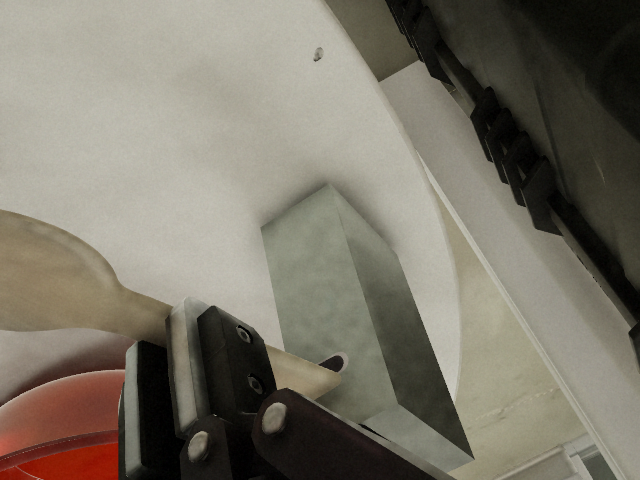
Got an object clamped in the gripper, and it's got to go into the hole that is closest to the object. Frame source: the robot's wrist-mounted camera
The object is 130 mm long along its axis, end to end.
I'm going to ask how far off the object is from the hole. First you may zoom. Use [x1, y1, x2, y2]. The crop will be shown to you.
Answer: [220, 320, 360, 460]
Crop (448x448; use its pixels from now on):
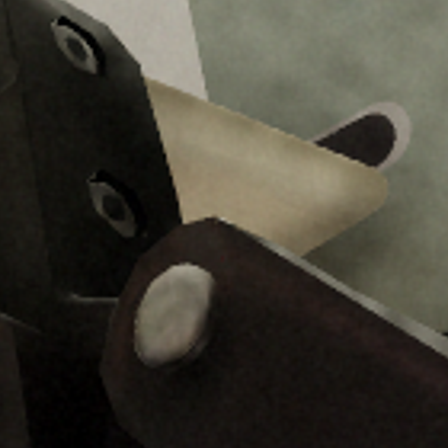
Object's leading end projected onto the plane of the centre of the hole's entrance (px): [341, 221]
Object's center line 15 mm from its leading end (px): [238, 181]

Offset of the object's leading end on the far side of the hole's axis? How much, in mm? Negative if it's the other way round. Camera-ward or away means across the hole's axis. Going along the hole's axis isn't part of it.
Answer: -5.1

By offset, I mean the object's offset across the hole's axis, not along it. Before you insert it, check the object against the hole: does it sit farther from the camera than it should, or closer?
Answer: Closer
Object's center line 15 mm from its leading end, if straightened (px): [248, 159]
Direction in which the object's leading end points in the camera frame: [0.59, 0.37, 0.71]
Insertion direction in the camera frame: [0.54, 0.50, 0.68]

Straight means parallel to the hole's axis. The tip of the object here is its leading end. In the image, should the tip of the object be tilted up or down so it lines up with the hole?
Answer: down

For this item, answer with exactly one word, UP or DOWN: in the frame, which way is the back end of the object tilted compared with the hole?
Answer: DOWN
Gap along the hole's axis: 1.1 mm
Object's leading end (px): [335, 217]
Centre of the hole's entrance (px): [331, 161]
